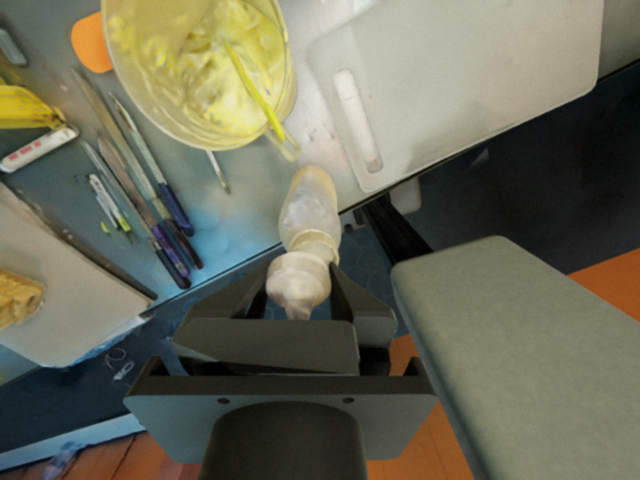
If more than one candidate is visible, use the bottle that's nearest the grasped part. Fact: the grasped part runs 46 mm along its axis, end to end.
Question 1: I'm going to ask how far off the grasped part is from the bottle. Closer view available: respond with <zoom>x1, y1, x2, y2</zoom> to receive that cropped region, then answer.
<zoom>230, 200, 370, 340</zoom>
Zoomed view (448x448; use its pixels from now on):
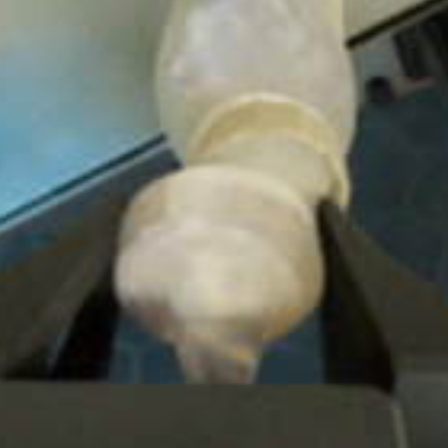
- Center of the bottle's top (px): (268, 198)
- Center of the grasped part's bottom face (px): (219, 232)
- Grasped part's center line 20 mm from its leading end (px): (214, 302)
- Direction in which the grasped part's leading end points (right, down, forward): [-0.01, -0.61, 0.79]
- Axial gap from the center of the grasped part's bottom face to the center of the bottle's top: 10.9 mm
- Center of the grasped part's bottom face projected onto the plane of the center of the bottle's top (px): (222, 205)

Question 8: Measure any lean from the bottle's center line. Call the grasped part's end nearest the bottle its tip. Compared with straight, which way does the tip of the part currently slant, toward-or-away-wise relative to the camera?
Toward the camera

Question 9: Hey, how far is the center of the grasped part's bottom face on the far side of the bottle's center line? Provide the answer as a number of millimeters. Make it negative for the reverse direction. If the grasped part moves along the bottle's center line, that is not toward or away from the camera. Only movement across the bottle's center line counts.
2.5

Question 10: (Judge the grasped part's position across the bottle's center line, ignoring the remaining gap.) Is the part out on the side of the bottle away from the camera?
Yes

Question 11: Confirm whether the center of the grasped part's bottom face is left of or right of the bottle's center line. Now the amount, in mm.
11.0 mm left

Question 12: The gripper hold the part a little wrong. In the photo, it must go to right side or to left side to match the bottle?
Right side
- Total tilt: 9.9°
